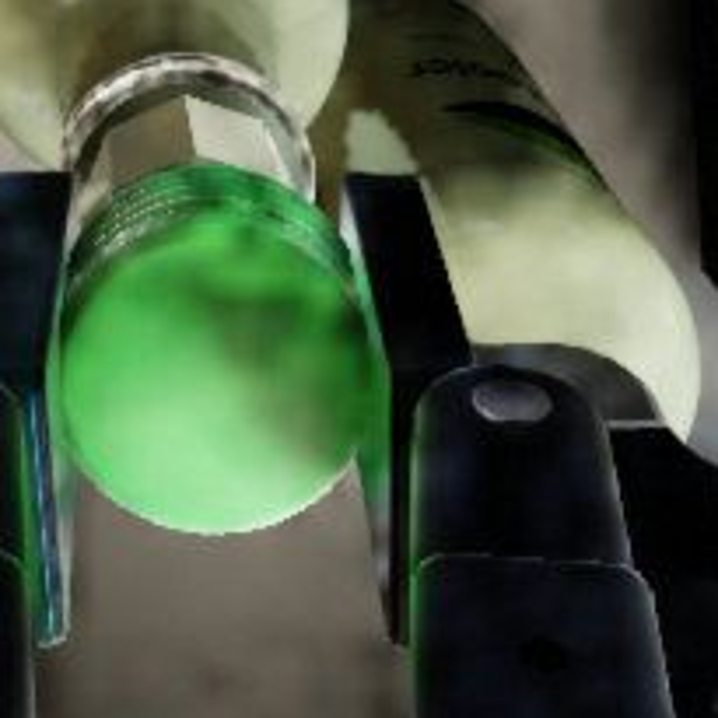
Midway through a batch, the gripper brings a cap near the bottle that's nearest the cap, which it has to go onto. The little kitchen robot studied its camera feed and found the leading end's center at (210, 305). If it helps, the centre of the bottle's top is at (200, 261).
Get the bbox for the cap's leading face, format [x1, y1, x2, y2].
[61, 161, 360, 447]

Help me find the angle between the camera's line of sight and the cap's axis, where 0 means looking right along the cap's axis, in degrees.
20°

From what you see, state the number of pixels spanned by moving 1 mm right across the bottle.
11.3

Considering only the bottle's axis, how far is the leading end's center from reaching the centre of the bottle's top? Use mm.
7 mm

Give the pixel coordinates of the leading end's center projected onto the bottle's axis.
(207, 299)

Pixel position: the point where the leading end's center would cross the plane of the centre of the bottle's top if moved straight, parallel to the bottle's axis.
(203, 267)

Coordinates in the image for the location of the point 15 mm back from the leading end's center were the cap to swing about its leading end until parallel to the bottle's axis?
(227, 397)

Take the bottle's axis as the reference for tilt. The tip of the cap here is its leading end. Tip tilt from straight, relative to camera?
8° away from the camera.

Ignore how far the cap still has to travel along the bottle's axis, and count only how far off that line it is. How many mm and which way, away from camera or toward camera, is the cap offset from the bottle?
1 mm away from the camera.

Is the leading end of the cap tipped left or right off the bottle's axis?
Right

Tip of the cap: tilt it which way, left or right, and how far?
3° to the left
